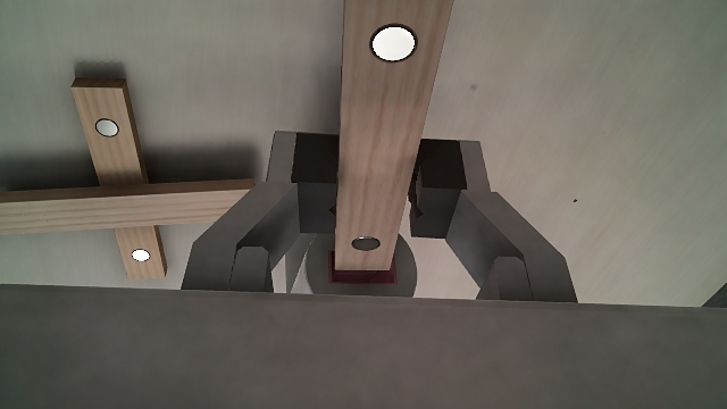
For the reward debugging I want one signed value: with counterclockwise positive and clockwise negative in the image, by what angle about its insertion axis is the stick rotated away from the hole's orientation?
-4°
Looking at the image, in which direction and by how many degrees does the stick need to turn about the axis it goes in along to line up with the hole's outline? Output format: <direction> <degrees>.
counterclockwise 4
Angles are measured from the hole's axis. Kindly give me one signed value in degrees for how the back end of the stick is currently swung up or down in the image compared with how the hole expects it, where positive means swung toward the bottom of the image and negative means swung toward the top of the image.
-6°
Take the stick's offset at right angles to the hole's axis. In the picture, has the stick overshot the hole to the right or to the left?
It has overshot to the left.
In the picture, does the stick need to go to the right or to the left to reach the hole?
It needs to go to the right.
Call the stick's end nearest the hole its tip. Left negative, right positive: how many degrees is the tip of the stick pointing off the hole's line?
10°
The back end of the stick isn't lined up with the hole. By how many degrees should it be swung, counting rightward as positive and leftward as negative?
+10°
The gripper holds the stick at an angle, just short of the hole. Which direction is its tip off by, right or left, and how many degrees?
Right, 10 degrees
